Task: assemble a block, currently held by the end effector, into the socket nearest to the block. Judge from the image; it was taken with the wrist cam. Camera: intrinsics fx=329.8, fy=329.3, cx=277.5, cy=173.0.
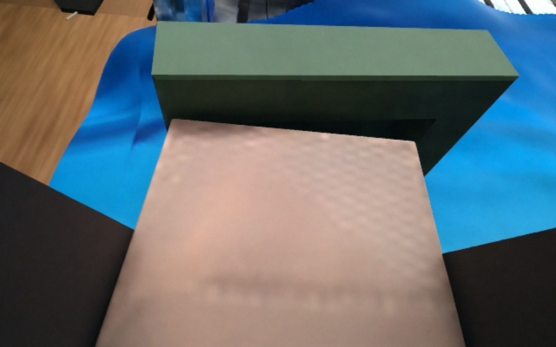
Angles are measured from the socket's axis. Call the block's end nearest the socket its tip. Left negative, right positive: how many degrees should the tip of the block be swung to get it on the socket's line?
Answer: -9°
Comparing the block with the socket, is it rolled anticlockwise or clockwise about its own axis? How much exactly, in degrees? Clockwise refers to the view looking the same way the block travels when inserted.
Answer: anticlockwise, 1°
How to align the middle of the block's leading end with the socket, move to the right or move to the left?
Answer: right
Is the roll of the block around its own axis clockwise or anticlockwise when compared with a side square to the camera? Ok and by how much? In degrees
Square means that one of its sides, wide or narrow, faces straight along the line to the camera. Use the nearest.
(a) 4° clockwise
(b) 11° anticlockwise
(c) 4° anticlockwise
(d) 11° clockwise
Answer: a
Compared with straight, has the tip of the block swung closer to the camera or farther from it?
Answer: farther
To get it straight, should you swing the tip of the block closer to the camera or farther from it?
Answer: closer
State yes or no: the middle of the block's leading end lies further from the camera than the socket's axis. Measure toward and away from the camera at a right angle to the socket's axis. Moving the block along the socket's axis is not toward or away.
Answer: no
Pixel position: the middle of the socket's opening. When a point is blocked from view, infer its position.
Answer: [311, 180]
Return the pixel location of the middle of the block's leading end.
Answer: [282, 195]
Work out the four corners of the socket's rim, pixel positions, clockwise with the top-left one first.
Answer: [219, 122], [437, 118], [363, 212], [225, 221]
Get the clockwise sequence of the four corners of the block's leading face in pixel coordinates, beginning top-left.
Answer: [170, 116], [415, 140], [349, 242], [199, 229]
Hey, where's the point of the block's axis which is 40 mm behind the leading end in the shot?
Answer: [275, 337]
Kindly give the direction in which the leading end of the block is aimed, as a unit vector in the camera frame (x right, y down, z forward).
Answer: [0.06, -0.81, 0.58]
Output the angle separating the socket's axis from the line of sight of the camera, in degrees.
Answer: 61°
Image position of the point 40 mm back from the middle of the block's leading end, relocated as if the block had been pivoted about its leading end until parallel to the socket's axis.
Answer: [303, 338]
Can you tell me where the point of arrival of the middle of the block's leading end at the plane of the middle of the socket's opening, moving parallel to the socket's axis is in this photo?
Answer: [279, 174]
